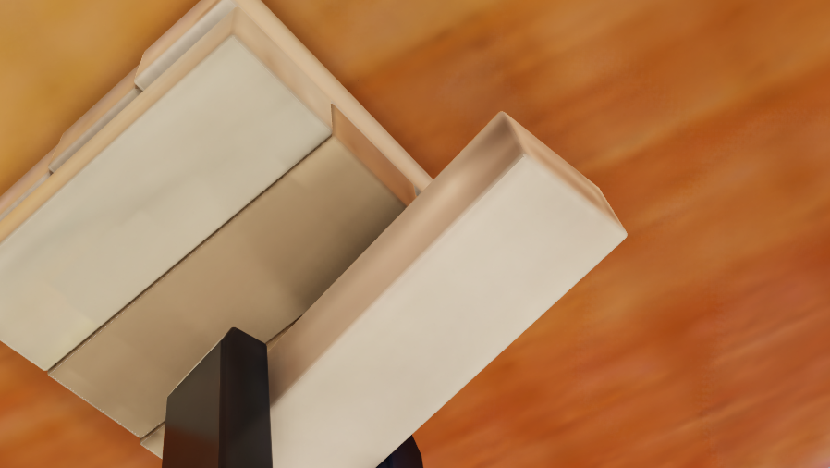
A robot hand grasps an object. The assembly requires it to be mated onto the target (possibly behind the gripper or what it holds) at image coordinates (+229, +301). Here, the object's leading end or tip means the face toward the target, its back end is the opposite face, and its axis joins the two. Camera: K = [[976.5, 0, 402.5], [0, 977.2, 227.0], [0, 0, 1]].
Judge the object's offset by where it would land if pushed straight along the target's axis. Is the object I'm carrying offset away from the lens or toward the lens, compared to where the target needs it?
It's offset toward the lens.
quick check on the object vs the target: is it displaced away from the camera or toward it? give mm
toward the camera, 9 mm
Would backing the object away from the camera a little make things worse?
No
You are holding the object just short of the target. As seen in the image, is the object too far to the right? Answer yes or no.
Yes
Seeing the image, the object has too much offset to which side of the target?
The right
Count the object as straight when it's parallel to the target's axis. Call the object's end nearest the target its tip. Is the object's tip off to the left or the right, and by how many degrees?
The left, 3°
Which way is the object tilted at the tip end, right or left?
Left
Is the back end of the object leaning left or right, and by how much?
Right, 3°
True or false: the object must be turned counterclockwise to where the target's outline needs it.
False
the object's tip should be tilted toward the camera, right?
no
